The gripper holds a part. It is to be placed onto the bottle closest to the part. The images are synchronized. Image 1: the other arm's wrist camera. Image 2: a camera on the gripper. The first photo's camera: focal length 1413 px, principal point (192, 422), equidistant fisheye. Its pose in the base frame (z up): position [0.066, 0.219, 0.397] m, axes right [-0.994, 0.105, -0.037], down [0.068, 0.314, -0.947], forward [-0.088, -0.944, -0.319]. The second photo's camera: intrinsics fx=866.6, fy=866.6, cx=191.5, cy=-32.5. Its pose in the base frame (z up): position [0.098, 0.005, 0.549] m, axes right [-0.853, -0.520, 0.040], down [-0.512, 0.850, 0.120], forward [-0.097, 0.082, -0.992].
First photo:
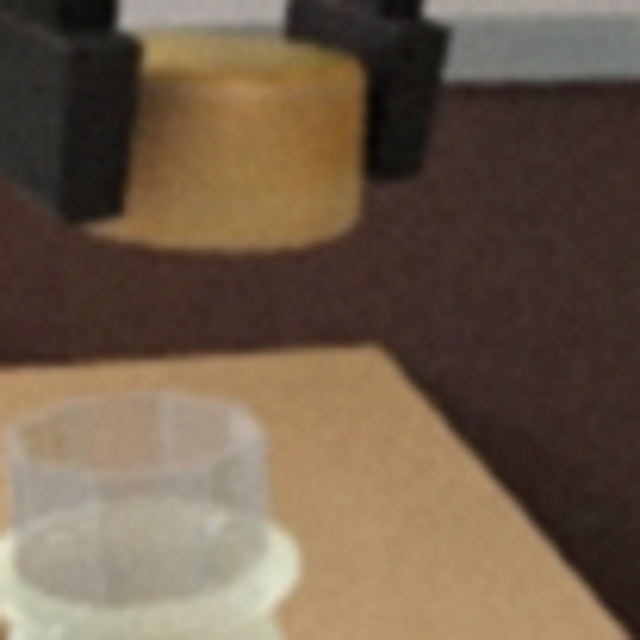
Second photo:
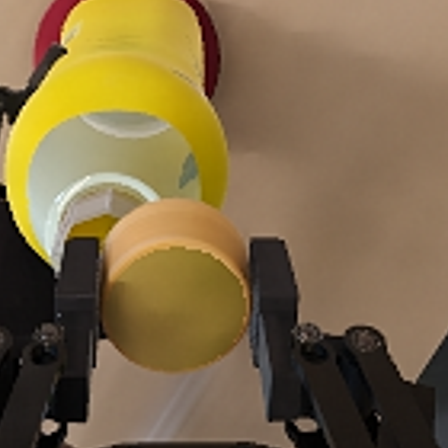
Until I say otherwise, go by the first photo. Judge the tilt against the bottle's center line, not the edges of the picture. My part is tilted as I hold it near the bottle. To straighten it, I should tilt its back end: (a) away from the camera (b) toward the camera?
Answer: a
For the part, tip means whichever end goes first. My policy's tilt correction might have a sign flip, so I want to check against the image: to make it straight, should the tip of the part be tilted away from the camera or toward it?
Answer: The tip should be tilted toward the camera.
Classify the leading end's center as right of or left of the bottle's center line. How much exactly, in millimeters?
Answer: 8 mm right
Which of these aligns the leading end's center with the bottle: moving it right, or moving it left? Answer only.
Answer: Left
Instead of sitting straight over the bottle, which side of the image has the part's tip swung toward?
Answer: Left
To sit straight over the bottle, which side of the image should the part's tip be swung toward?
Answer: Right
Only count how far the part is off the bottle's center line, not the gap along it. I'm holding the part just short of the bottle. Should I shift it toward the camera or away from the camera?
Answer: I should shift it toward the camera.
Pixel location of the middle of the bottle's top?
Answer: (131, 431)
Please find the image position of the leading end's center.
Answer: (205, 208)
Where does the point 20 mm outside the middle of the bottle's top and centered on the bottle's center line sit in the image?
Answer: (121, 225)
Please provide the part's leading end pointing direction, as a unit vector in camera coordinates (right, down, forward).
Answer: [-0.04, 0.92, 0.40]
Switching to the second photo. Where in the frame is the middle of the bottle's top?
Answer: (105, 260)
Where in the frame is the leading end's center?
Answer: (174, 263)
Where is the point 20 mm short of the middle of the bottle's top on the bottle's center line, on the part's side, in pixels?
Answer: (99, 303)
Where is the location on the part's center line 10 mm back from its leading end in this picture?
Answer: (175, 291)
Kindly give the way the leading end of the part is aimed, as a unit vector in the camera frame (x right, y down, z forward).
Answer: [-0.05, -0.23, 0.97]
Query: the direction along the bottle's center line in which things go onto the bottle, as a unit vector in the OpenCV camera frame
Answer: [-0.04, -0.12, 0.99]
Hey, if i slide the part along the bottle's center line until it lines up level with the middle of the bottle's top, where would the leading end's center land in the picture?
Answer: (172, 227)
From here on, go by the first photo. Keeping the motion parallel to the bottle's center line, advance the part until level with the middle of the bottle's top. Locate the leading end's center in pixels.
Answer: (211, 379)
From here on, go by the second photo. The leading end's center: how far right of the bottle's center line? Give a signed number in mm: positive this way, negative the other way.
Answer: 15
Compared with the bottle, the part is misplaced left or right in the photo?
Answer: Right
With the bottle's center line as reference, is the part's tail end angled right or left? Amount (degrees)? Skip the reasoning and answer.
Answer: 1° right
